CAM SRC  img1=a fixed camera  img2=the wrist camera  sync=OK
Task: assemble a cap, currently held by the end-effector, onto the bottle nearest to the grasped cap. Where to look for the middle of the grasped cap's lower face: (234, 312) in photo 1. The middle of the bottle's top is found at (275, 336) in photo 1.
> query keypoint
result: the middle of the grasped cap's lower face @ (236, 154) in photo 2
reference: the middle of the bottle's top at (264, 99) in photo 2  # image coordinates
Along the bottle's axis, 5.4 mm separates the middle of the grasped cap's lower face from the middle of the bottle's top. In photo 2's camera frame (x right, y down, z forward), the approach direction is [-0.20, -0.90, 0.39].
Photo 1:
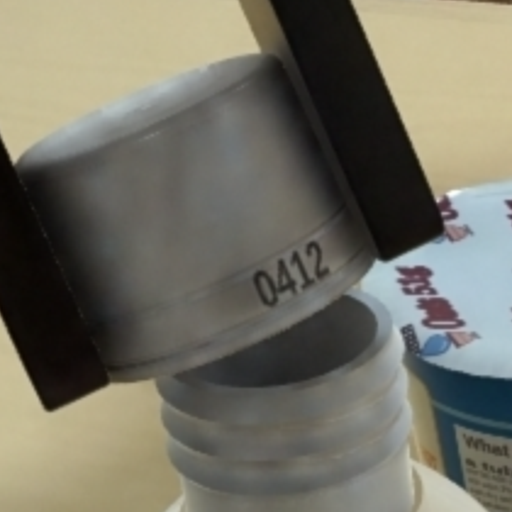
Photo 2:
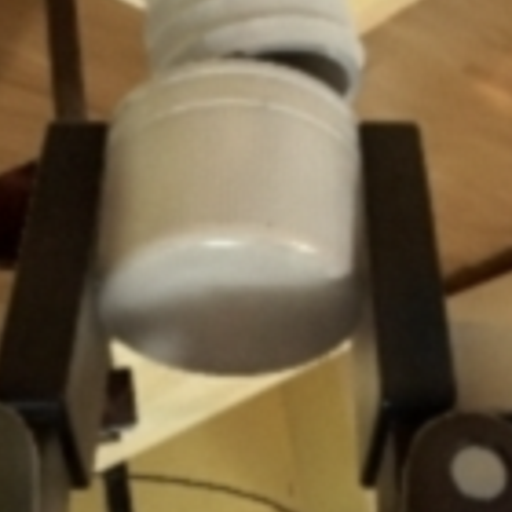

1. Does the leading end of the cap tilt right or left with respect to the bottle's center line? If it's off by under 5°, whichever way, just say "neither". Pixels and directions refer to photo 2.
right

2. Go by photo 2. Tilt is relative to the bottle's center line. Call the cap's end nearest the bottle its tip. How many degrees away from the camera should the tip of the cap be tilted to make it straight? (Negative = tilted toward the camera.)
-17°

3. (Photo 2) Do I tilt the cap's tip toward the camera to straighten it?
Yes.

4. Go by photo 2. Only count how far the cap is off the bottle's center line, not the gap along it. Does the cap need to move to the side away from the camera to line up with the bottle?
No

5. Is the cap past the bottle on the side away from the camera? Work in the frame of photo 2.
Yes

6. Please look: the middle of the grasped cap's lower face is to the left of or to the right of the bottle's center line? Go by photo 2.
left
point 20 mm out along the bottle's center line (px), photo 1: (250, 165)
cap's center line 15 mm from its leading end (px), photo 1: (176, 182)
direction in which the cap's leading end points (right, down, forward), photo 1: [0.36, 0.90, 0.25]
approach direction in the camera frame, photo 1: [0.09, 0.89, 0.45]
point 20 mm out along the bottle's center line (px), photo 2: (297, 248)
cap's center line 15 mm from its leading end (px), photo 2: (232, 252)
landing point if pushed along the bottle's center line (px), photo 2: (228, 117)
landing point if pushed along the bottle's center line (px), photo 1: (241, 358)

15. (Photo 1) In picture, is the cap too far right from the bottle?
No

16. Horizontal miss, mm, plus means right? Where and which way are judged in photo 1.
-3.9 mm
